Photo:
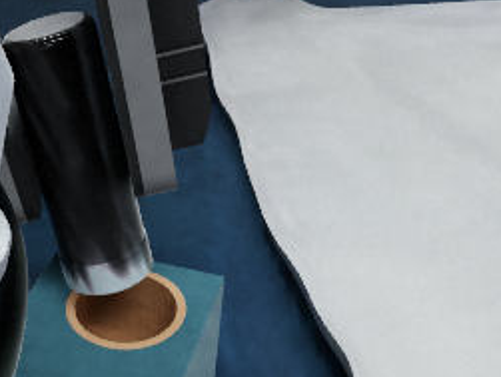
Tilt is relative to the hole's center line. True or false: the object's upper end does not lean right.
true

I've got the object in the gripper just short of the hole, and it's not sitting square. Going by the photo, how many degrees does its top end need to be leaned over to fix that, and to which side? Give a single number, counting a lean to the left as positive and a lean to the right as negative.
-11°

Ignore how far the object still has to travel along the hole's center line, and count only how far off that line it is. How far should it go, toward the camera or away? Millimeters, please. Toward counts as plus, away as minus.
+4 mm

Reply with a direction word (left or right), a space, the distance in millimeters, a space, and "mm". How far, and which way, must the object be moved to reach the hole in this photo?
right 3 mm

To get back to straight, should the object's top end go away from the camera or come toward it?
Toward
